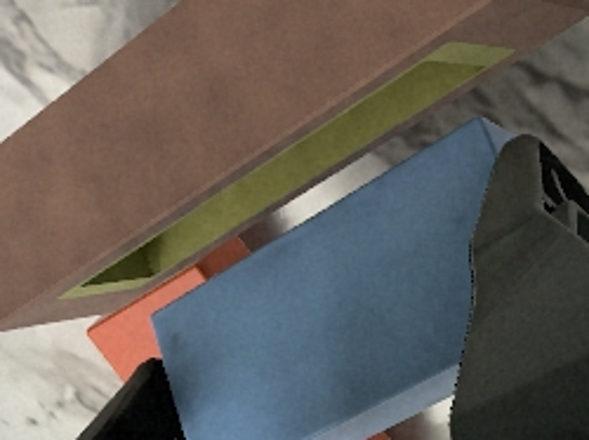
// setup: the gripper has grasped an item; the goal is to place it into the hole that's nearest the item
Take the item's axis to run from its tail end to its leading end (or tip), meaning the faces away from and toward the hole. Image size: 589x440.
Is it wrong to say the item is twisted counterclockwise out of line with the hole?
Yes
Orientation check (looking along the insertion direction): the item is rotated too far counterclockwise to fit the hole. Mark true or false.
False
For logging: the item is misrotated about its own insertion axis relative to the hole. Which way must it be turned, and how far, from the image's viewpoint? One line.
counterclockwise 6 degrees
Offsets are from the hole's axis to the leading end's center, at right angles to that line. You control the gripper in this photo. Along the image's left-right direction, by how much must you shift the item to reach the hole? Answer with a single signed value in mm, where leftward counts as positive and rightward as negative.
+4.6 mm
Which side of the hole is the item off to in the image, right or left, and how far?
Right, 4.6 mm
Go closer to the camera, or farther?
Closer.
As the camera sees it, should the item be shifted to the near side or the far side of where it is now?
the near side
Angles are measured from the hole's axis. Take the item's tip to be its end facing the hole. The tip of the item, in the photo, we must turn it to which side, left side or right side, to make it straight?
left
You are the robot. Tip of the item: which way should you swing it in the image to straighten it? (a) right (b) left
b
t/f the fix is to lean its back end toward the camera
false
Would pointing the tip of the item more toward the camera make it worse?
No
